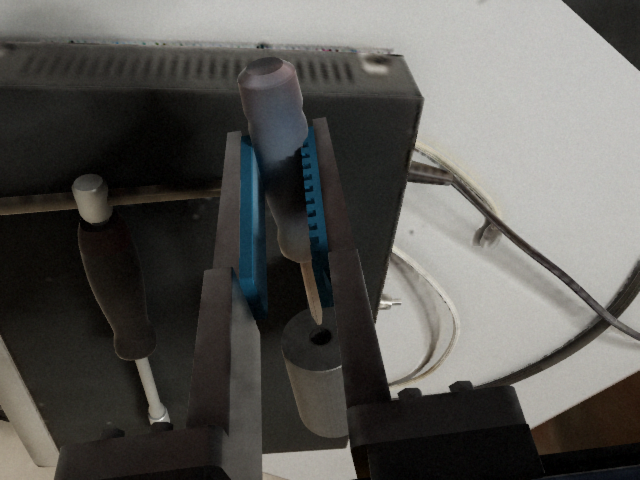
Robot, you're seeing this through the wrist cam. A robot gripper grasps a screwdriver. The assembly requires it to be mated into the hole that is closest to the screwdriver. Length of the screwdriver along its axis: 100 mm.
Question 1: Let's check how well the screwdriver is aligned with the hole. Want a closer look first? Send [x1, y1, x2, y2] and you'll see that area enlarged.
[280, 260, 380, 360]
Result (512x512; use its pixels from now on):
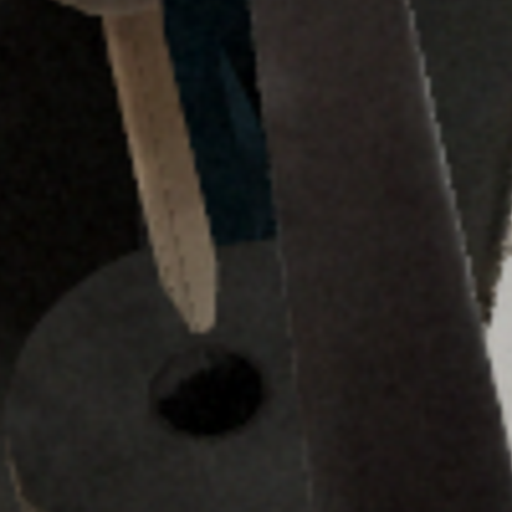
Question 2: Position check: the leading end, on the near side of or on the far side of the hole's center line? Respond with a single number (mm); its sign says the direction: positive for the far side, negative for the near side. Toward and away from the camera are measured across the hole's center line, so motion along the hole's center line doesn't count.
+2.3
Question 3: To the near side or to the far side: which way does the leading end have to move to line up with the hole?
Near side
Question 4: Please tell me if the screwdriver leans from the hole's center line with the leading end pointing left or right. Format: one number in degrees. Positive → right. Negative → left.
+1
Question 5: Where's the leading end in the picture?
(200,325)
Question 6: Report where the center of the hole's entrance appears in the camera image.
(210,392)
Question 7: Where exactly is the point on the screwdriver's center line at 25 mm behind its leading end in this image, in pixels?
(148,88)
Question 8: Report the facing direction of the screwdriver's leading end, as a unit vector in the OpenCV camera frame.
[0.13, 0.71, 0.69]
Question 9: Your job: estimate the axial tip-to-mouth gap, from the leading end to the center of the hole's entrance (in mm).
4.7 mm
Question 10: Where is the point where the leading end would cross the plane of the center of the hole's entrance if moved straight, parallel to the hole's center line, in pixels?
(208,366)
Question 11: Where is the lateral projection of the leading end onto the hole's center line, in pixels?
(202,351)
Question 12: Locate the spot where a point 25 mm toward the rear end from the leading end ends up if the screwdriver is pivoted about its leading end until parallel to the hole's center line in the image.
(153,81)
